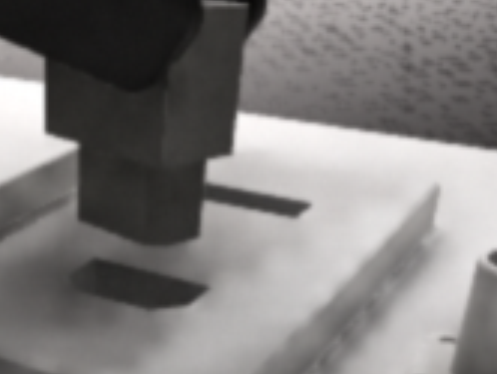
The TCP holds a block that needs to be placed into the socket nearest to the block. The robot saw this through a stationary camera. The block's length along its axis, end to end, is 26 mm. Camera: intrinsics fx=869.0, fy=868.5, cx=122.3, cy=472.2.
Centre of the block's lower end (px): [132, 226]
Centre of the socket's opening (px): [132, 284]
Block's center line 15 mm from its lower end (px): [138, 102]
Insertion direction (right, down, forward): [0.01, 0.80, 0.60]
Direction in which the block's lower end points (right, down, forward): [-0.04, 0.84, 0.55]
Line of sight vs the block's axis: 73 deg
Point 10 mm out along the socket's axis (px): [132, 211]
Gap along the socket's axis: 7.9 mm
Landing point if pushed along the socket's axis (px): [132, 283]
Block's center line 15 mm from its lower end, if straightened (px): [132, 104]
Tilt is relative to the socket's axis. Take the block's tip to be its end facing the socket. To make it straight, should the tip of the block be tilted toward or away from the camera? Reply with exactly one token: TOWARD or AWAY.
AWAY
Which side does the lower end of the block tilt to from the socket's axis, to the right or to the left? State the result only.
Left
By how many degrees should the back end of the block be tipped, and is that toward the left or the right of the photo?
3°, toward the left.
